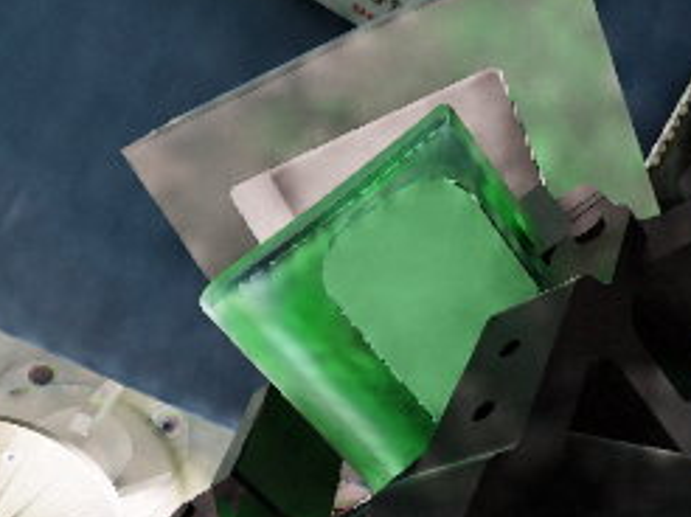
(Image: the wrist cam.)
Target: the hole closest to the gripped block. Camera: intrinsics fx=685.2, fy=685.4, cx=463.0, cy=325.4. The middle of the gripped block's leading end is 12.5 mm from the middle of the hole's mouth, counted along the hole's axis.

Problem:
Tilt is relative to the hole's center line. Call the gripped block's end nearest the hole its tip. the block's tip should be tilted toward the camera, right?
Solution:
yes

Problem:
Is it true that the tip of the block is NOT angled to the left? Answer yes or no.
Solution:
yes

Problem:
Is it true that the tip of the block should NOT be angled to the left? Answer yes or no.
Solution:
no

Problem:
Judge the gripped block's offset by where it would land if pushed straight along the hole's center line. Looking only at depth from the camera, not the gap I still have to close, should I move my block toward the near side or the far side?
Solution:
Toward the near side.

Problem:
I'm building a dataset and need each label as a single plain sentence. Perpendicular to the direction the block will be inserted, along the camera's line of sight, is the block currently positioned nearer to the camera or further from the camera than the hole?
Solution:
It is positioned further from the camera.

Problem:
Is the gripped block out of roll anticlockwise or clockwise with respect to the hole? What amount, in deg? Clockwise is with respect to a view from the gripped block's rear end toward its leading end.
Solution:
anticlockwise, 12°

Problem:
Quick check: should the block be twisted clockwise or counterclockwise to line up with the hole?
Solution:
clockwise
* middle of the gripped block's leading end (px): (425, 313)
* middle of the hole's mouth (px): (428, 268)
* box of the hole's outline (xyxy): [226, 63, 605, 427]
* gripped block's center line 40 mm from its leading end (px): (415, 394)
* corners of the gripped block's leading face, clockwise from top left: (218, 275), (446, 98), (623, 349), (408, 486)
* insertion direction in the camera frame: [-0.03, -0.46, 0.89]
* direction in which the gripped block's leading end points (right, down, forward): [-0.01, -0.36, 0.93]
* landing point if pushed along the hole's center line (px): (426, 289)
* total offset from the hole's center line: 5 mm
